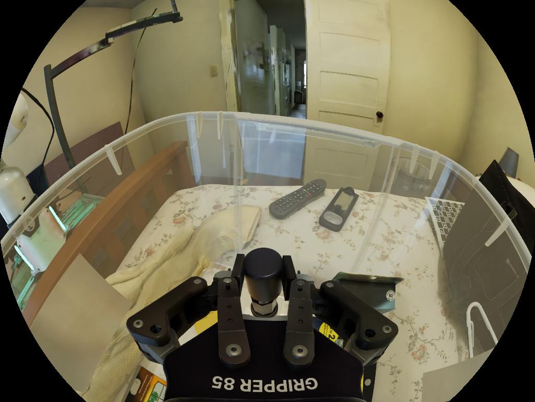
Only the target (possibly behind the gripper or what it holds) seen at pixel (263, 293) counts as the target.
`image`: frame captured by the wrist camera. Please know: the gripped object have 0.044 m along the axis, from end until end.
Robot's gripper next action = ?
Tilt the gripped object's top 4° to the near side, pivoting on its bottom. Move the gripped object 2.3 mm left. Then push it straight on.

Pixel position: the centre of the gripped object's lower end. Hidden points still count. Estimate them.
(264, 287)

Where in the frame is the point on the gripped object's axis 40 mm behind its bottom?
(263, 264)

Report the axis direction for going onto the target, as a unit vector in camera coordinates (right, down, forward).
[0.02, 0.79, 0.62]

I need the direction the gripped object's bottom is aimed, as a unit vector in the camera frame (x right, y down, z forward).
[0.03, 0.82, 0.56]

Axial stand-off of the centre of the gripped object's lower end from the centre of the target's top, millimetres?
Hard to tell at this size: probably 2 to 23 mm. A closer look would help.

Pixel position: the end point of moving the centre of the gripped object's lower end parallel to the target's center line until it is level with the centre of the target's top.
(265, 291)

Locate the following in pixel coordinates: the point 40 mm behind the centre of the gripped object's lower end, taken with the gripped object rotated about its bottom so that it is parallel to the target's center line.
(263, 266)
